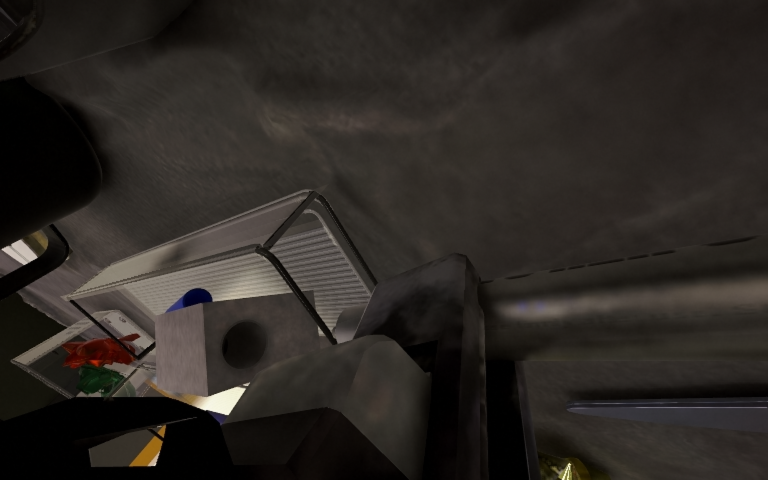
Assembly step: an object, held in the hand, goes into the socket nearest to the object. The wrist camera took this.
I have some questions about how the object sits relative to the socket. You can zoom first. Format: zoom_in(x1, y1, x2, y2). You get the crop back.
zoom_in(190, 280, 380, 470)
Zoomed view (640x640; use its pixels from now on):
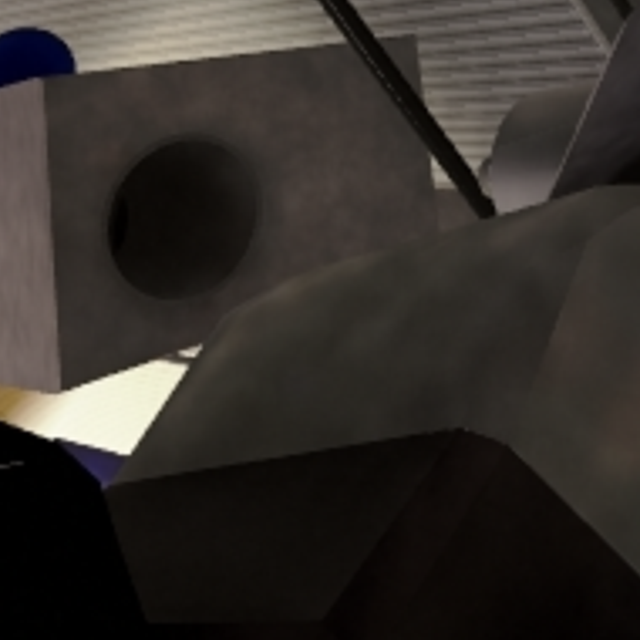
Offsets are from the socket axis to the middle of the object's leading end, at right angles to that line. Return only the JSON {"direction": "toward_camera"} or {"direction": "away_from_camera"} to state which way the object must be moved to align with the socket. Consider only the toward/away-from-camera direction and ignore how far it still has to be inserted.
{"direction": "away_from_camera"}
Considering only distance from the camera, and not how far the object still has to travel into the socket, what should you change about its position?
Move it farther from the camera
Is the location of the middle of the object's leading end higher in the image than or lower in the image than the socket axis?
higher
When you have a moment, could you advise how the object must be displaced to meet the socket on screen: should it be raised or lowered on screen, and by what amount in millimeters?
Lowered, 1.6 mm
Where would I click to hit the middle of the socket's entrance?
[186, 217]
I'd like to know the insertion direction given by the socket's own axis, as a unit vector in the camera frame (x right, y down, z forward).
[-0.77, 0.24, 0.59]
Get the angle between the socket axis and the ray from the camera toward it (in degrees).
27
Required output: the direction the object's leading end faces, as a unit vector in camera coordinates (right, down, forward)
[-0.73, 0.25, 0.63]
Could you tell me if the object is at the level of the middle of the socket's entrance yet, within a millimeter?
no
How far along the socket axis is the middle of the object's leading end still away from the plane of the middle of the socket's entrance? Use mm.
50.0 mm
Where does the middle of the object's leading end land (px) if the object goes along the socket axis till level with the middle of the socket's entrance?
[180, 202]
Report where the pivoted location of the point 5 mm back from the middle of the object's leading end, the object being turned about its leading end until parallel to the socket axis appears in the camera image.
[528, 173]
